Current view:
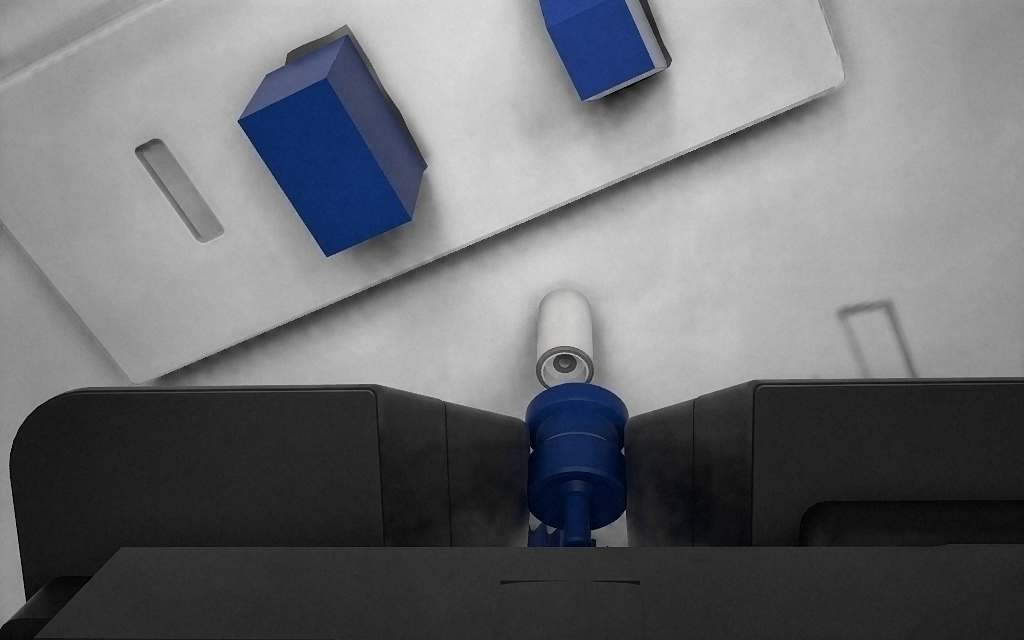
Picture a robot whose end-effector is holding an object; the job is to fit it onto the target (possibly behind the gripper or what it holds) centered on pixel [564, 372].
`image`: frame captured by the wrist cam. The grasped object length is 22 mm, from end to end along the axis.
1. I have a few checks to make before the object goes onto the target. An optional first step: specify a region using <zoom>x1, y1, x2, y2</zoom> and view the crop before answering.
<zoom>440, 290, 750, 600</zoom>
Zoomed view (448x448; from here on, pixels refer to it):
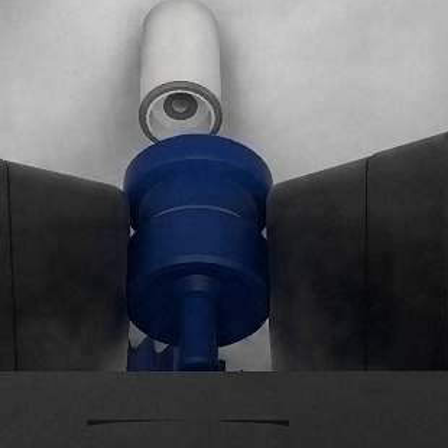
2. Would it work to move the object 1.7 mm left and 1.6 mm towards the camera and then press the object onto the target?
Not yet. Tilt the object's back end 10 degrees towards the camera, pivoting on its leading end. Then make that move, and push it straight on.
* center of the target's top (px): (180, 118)
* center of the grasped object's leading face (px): (197, 182)
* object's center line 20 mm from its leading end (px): (197, 351)
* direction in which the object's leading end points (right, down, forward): [0.04, -0.67, 0.74]
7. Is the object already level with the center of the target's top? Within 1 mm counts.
no
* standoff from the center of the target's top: 8.5 mm
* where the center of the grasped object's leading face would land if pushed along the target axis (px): (197, 132)
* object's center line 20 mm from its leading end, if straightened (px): (199, 322)
